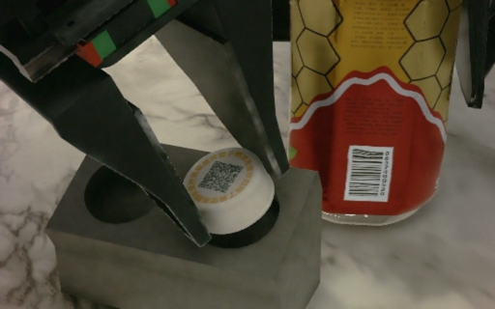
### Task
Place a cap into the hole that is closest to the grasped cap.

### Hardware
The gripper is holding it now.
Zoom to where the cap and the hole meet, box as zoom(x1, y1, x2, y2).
zoom(150, 129, 330, 309)
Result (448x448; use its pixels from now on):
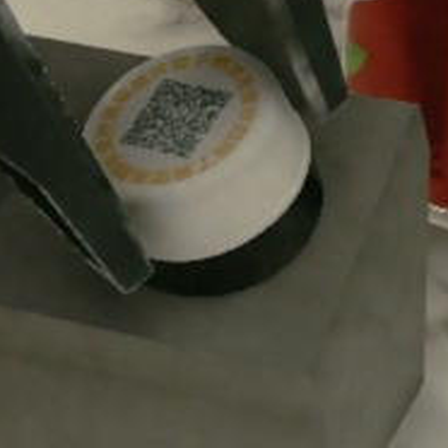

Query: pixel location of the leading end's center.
(207, 177)

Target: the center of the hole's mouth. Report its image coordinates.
(214, 203)

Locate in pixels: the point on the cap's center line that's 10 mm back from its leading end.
(183, 130)

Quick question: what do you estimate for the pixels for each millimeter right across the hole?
7.0

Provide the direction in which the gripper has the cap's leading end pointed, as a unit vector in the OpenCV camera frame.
[0.34, 0.68, 0.66]

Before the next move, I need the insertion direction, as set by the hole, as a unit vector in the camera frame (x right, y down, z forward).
[0.19, 0.61, 0.77]

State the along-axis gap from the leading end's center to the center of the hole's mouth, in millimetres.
6.1 mm

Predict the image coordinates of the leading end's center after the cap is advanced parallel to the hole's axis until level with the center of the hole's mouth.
(216, 201)

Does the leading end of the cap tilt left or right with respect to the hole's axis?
right

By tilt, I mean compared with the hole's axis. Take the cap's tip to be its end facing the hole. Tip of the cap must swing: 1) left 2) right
1

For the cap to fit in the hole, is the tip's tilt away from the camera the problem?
No

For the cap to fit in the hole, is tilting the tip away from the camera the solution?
Yes
